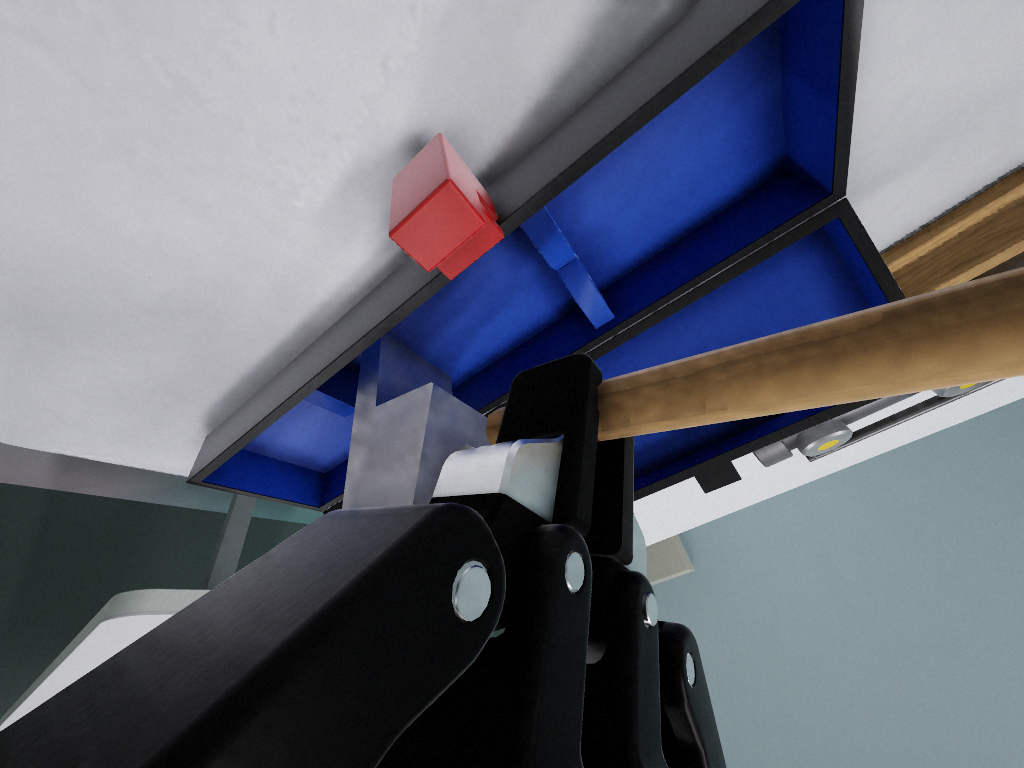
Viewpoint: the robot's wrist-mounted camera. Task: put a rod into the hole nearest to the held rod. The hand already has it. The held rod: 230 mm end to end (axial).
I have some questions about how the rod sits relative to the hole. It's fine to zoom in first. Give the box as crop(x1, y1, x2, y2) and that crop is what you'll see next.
crop(400, 380, 570, 550)
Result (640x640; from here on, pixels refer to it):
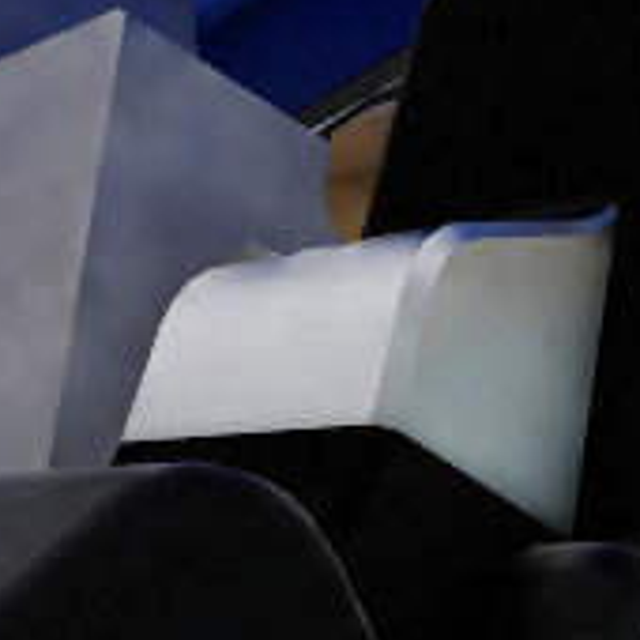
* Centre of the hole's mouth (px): [267, 332]
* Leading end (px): [376, 196]
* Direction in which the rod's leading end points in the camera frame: [-0.75, 0.24, 0.61]
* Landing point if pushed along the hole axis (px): [245, 236]

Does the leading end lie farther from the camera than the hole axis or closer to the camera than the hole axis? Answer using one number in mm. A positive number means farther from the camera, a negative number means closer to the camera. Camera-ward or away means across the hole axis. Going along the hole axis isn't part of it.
0

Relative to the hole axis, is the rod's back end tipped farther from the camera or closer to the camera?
Closer

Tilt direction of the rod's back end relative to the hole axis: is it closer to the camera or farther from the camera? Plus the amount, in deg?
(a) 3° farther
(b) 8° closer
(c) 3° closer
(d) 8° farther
b
